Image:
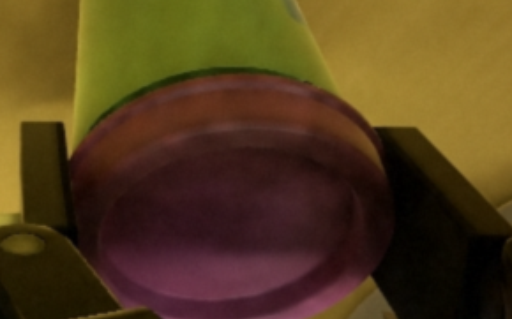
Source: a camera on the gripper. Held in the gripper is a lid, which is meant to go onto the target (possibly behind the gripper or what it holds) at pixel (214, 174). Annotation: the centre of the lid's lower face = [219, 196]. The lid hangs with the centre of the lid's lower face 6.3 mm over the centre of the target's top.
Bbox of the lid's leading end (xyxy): [57, 72, 385, 297]
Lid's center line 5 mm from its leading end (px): [224, 220]
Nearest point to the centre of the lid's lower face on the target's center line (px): [219, 204]
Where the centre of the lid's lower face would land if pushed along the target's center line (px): [213, 166]
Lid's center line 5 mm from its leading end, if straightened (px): [224, 221]

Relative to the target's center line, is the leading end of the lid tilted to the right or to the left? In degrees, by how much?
Left, 1 deg

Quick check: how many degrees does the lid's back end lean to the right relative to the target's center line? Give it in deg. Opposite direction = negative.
+1

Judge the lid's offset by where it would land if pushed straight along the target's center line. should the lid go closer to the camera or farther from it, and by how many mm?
farther from the camera, 2 mm

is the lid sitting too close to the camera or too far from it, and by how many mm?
too close to the camera, 2 mm

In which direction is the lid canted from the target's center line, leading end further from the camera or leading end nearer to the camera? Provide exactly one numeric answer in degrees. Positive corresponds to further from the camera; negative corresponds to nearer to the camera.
+1
